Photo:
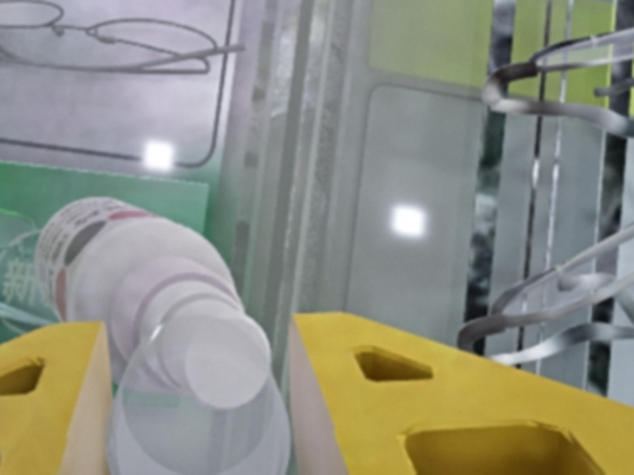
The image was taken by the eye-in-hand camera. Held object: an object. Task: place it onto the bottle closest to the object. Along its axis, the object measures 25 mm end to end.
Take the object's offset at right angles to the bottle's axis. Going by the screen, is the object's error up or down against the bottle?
The error is up on the screen.

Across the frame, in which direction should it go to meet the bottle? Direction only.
right

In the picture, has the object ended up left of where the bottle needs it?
Yes

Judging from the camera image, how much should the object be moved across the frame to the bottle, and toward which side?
9.7 mm toward the right

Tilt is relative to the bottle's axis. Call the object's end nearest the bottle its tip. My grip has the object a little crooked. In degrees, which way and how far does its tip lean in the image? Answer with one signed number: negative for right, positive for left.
-14°

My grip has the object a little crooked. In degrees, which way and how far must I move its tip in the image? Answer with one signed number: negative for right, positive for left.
14°

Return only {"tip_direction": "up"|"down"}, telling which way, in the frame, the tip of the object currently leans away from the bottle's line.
{"tip_direction": "down"}
